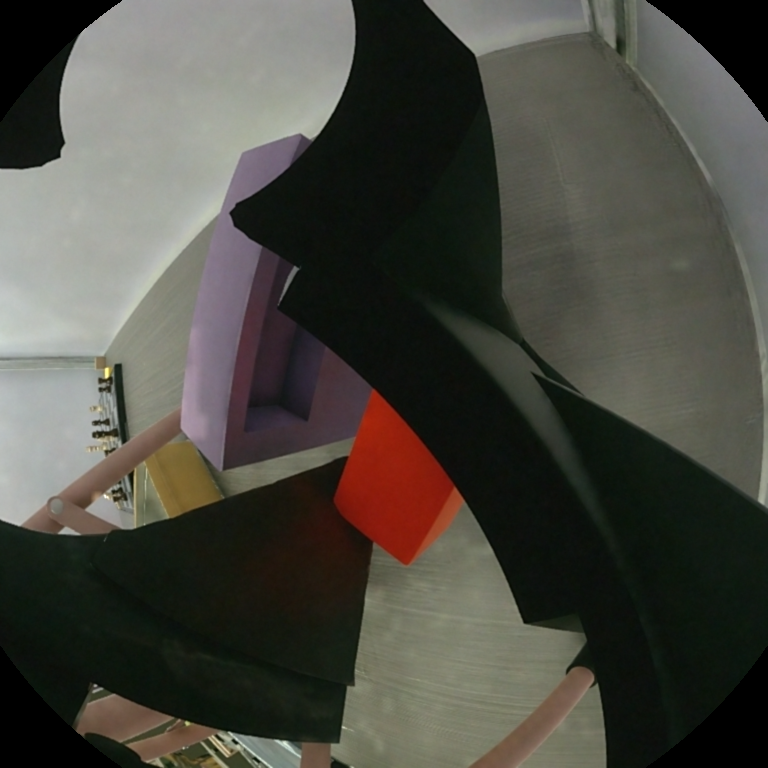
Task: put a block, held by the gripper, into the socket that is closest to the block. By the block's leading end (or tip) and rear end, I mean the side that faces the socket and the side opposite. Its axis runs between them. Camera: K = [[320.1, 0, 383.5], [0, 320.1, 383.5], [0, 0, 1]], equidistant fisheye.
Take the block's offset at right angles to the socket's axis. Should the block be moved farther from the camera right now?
No
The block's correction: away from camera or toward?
Toward the camera.
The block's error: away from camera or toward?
Away from the camera.
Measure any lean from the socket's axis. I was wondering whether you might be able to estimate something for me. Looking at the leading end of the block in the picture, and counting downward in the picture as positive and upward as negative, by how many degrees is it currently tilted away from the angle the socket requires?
-6°
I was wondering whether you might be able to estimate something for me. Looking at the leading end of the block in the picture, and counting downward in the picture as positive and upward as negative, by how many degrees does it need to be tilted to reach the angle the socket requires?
+6°
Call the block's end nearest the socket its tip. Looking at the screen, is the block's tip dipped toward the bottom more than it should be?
No
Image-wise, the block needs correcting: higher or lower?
Higher
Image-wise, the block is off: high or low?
Low
